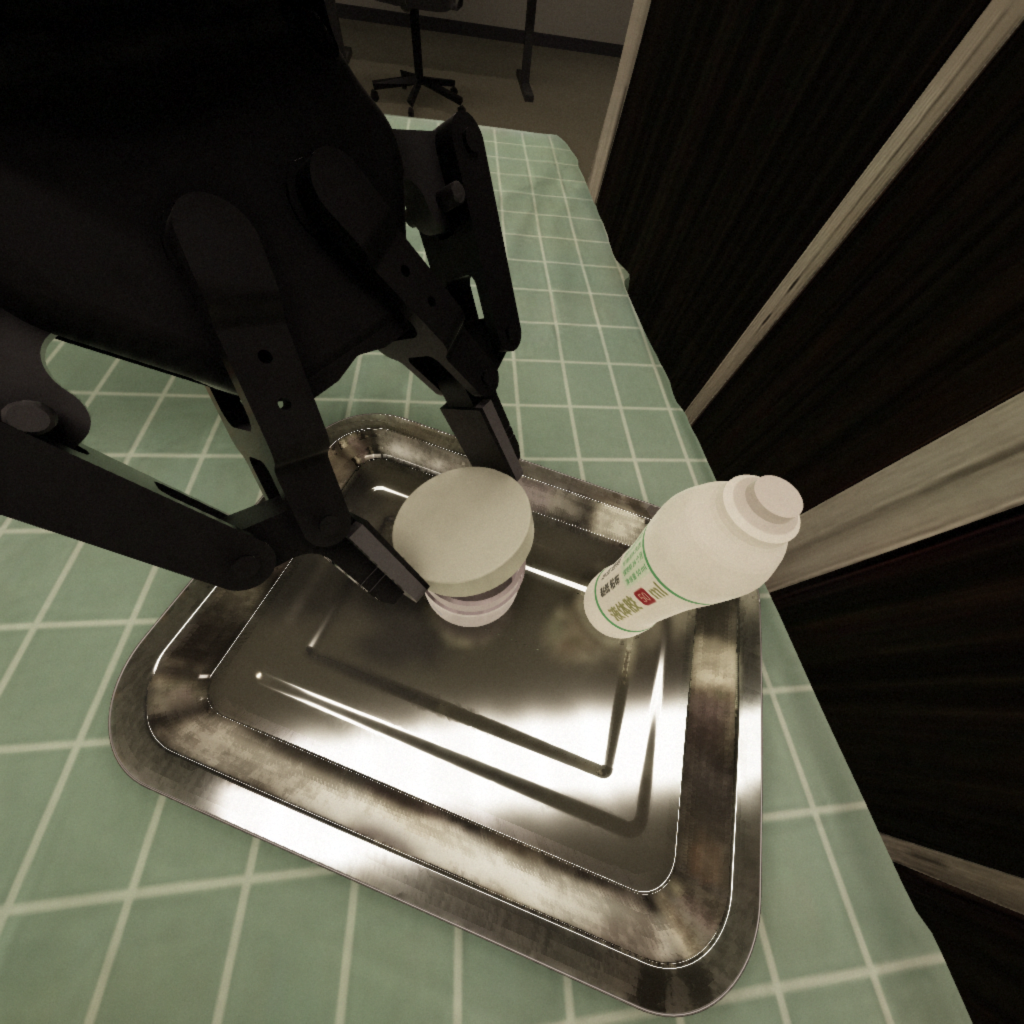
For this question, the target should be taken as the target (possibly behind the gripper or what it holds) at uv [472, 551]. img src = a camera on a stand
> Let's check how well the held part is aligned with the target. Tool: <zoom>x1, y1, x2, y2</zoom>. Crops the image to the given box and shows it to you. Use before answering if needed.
<zoom>340, 430, 540, 630</zoom>
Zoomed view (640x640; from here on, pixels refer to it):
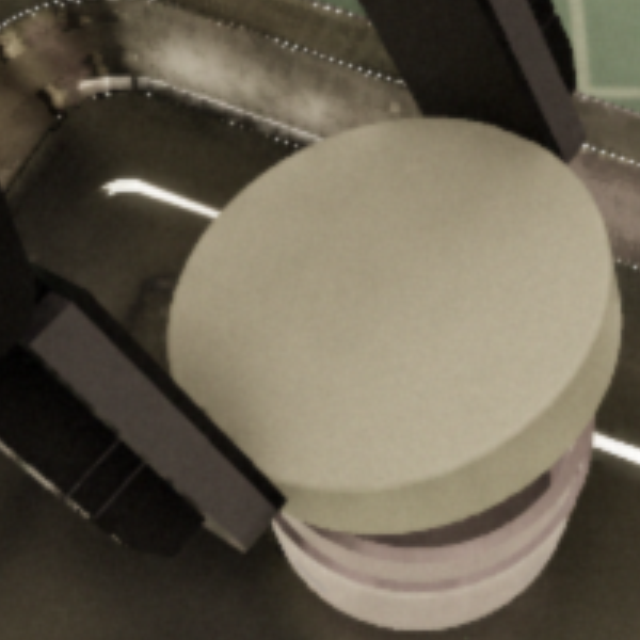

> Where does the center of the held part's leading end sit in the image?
(409, 334)

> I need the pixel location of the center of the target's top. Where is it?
(423, 387)

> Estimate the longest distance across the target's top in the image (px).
355

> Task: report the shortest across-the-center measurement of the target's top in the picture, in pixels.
328

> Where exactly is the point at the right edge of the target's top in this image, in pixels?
(597, 384)

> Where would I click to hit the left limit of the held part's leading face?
(204, 365)

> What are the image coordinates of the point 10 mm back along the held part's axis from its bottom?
(388, 287)

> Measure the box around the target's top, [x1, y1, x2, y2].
[242, 234, 596, 563]

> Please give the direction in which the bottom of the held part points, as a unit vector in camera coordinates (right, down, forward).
[0.15, 0.59, 0.79]

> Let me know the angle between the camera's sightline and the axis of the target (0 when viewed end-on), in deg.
22

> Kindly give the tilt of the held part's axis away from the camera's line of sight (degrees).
37

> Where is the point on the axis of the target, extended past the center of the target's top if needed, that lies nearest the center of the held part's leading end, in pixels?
(423, 361)

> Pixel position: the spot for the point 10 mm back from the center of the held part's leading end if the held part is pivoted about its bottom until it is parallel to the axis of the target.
(409, 298)

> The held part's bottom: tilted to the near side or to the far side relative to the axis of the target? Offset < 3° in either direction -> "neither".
Near side

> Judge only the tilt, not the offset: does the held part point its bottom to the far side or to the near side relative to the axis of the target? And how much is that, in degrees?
10° to the near side

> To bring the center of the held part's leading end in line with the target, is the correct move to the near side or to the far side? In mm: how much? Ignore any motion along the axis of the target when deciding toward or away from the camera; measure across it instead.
3.6 mm to the near side

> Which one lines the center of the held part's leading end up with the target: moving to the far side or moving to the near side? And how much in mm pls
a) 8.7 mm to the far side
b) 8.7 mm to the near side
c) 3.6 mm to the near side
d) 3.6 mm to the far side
c

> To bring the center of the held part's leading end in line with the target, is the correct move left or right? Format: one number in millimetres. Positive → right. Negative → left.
+1.7

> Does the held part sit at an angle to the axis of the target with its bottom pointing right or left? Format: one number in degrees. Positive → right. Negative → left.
+14
